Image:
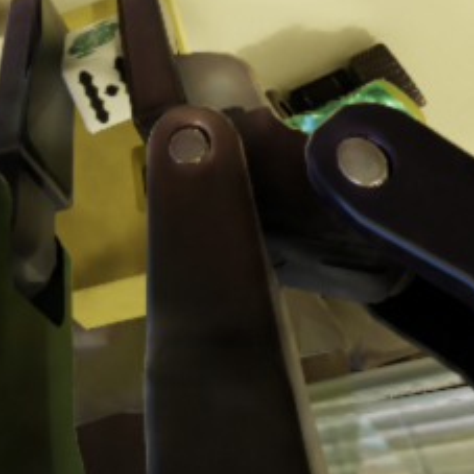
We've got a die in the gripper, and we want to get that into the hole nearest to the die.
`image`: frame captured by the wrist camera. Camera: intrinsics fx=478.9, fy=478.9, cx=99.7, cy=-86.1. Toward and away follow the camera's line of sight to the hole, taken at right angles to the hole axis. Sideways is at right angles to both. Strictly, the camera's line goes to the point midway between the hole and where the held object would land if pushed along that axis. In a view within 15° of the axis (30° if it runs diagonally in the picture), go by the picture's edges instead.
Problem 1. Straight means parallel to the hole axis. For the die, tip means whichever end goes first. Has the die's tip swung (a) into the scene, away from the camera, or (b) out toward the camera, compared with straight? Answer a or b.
b
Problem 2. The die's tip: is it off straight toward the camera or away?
Toward, by 17°.
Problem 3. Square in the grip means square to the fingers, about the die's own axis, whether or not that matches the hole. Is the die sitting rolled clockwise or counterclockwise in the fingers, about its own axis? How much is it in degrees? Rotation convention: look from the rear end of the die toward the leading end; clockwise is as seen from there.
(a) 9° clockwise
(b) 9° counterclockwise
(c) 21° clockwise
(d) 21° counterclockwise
b
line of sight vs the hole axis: 31°
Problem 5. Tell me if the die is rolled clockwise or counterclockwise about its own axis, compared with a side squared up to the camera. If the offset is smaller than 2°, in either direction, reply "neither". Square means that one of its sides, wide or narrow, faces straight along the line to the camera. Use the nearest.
clockwise
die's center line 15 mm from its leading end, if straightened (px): (96, 57)
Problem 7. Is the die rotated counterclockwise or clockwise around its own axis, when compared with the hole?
counterclockwise
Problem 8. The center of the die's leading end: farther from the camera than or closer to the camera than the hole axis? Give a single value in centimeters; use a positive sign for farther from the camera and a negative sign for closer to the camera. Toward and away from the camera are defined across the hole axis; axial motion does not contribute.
-0.01
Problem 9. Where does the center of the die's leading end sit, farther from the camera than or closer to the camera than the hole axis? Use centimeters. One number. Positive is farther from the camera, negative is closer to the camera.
-0.01
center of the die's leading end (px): (121, 99)
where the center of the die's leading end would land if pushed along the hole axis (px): (163, 171)
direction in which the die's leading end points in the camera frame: [0.36, 0.91, 0.22]
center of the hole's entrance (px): (164, 170)
